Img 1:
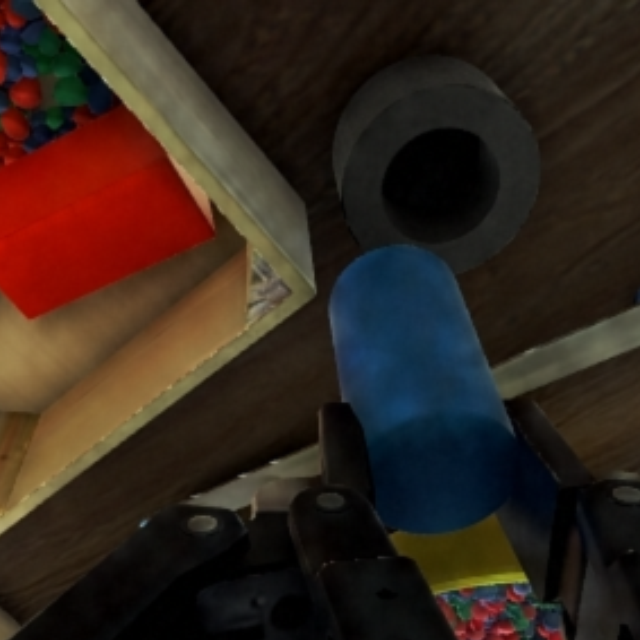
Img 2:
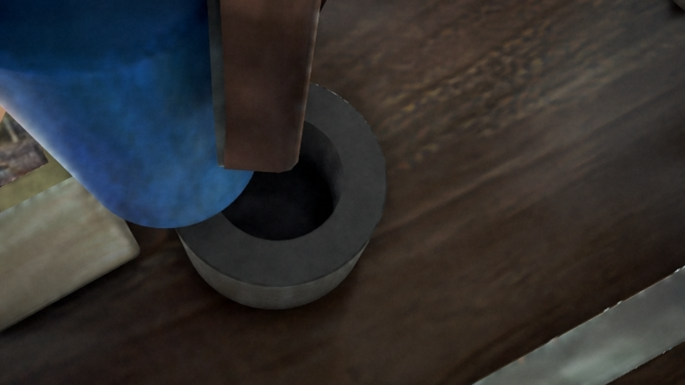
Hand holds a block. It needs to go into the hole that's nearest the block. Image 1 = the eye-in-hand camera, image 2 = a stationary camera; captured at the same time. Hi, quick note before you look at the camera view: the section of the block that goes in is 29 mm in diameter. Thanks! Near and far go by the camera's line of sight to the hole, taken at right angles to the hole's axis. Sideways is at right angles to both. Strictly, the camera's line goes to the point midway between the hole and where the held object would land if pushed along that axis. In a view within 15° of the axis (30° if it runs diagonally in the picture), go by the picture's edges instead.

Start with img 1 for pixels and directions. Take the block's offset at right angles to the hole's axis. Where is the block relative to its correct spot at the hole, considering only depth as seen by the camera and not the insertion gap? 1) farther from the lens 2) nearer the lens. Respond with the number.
1

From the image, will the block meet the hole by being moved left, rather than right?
No

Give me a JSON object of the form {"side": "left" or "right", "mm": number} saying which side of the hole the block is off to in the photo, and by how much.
{"side": "left", "mm": 19.7}

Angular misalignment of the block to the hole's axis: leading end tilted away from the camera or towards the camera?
towards

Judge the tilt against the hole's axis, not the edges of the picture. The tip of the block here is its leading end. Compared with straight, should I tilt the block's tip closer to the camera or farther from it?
Farther from the camera.

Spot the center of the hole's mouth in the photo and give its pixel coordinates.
x=440, y=187

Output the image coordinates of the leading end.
x=392, y=302

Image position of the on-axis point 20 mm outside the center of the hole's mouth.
x=454, y=216

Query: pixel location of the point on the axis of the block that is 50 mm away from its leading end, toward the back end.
x=428, y=441

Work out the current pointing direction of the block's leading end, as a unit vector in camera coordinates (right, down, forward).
[0.02, -0.64, 0.77]

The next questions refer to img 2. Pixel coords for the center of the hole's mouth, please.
x=277, y=175

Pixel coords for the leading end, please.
x=170, y=140

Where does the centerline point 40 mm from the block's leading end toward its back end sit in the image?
x=118, y=19

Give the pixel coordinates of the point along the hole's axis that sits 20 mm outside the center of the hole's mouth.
x=279, y=141

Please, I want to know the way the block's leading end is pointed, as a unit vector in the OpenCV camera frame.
[-0.11, 0.24, 0.96]

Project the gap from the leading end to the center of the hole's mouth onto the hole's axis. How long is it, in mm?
41.6 mm

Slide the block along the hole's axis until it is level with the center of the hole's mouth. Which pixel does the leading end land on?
x=194, y=213

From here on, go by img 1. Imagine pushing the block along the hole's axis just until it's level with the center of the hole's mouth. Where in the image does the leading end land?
x=372, y=232

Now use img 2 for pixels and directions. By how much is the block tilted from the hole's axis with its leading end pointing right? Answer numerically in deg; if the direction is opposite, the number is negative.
1
